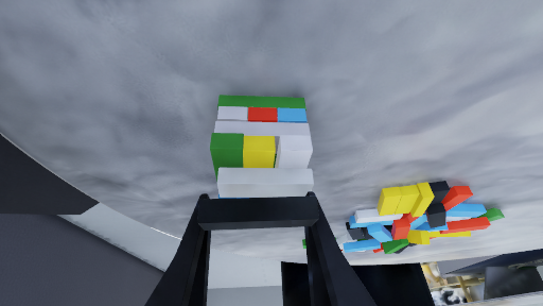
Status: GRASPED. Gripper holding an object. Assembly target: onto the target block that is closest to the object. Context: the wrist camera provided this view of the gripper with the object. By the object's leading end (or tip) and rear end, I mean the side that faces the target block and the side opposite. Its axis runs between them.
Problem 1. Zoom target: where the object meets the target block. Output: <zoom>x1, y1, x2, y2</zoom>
<zoom>160, 100, 320, 260</zoom>
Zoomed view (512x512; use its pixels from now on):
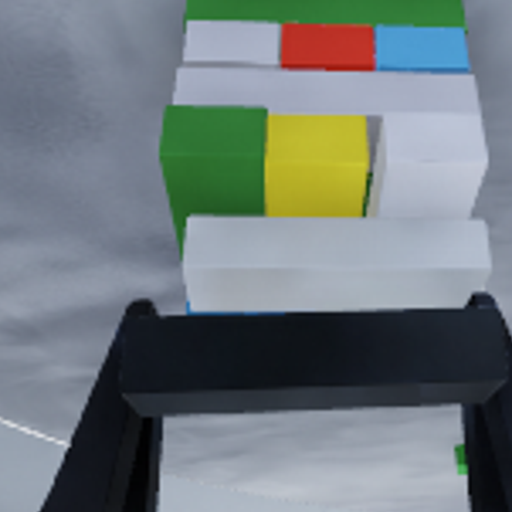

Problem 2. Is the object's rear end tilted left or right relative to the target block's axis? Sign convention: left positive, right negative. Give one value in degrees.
-1

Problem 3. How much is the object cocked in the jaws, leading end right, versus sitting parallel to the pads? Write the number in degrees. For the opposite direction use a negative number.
-1

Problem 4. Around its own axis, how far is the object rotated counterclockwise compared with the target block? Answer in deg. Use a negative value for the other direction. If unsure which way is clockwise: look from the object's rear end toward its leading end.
1

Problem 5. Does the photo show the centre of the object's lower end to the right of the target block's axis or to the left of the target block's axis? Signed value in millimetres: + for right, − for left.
-0.3

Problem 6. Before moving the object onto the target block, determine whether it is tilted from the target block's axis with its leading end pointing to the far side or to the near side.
Near side
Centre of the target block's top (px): [315, 191]
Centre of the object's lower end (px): [314, 327]
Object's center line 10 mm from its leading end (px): [316, 398]
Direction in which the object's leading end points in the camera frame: [-0.05, -0.88, 0.47]
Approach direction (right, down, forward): [-0.04, -0.81, 0.58]
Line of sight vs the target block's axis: 56°
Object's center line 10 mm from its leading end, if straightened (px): [315, 395]
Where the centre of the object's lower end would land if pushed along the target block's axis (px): [313, 192]
